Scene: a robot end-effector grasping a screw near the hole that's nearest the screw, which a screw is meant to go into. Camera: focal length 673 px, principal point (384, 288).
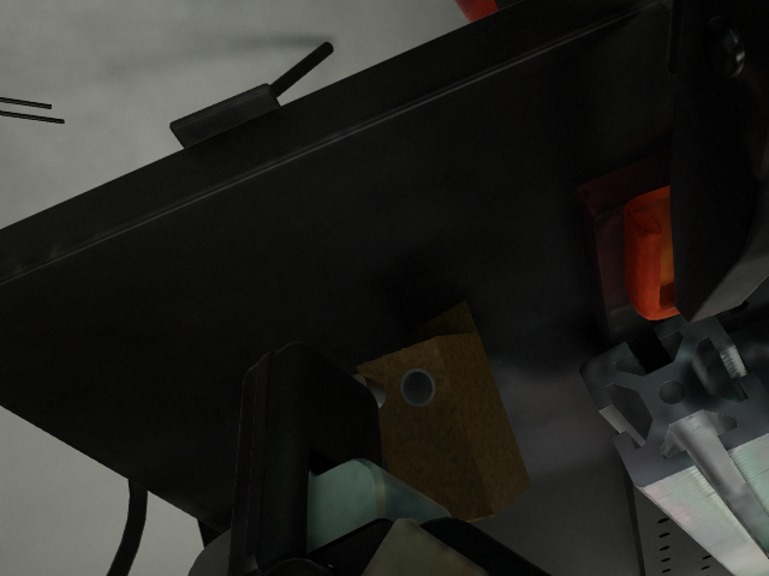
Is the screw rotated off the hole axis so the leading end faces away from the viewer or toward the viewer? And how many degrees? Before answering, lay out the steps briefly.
Leading end at (375, 396)
10 mm back along its center line: (345, 384)
If it were straight, that would be at (349, 402)
The difference has a component of 1.8 px away from the viewer
At about 4.67 px/mm, that's 1.8 / 4.67 = 0.4 mm
Its rear end leans asin(0.4 / 10) = 2° that way, so its leading end points toward the viewer
Final answer: toward, 2°
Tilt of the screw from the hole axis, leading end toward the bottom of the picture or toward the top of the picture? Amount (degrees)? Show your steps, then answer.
Leading end at (375, 396)
10 mm back along its center line: (345, 384)
If it were straight, that would be at (349, 402)
The difference has a component of 18.5 px toward the top of the picture
At about 5.47 px/mm, that's 18.5 / 5.47 = 3.4 mm
Its rear end leans asin(3.4 / 10) = 20° that way, so its leading end points toward the bottom of the picture
Final answer: down, 20°
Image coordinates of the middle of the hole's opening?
(417, 387)
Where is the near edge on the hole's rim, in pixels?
(432, 384)
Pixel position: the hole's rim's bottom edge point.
(421, 403)
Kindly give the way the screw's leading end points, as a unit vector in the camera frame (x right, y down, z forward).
[0.54, 0.34, 0.77]
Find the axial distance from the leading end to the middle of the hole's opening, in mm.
20.8 mm
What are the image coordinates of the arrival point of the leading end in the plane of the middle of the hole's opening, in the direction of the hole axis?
(418, 386)
